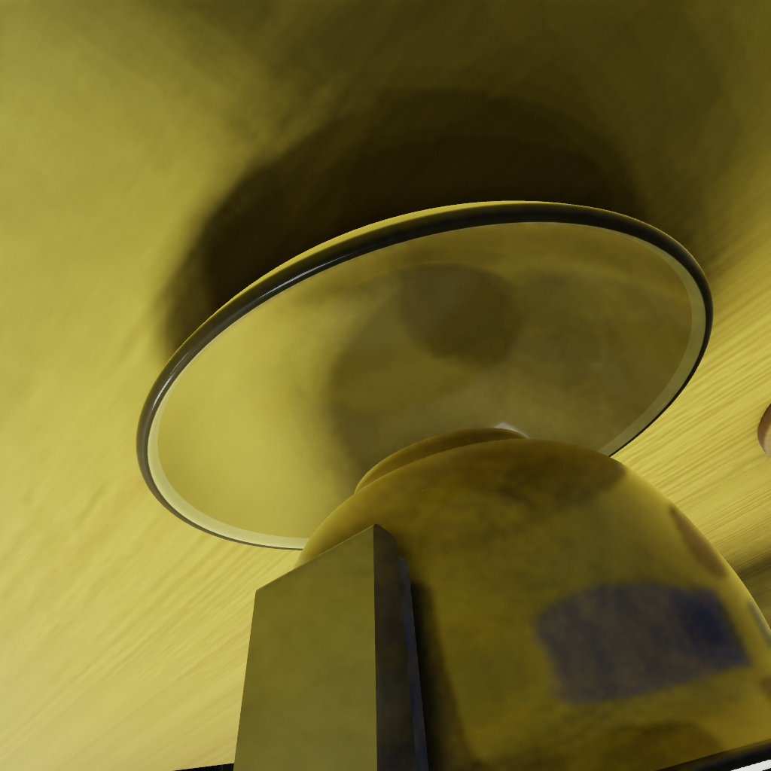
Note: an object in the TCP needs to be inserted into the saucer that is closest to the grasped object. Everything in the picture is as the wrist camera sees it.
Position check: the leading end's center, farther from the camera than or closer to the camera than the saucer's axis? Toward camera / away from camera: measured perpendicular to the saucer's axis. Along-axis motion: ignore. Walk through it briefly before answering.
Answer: Leading end at (444, 478), saucer at (436, 427)
Gap along the axis ≈ 3.6 mm
Pushed straight in, it lands at (438, 460)
Its miss has a component of 32.2 px farther from the camera
Scale that way ≈ 2.65 px/mm
Offset = 32.2 / 2.65 = 12.2 mm
=> farther

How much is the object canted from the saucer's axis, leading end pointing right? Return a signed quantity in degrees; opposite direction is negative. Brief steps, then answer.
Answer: Leading end at (444, 478)
30 mm back along its center line: (498, 645)
If it were straight, that would be at (496, 646)
The difference has a component of 1.3 px right
At about 6.39 px/mm, that's 1.3 / 6.39 = 0.2 mm
Its back end leans asin(0.2 / 30) = 0° that way
=> 0

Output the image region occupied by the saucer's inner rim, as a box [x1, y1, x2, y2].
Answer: [155, 226, 702, 545]
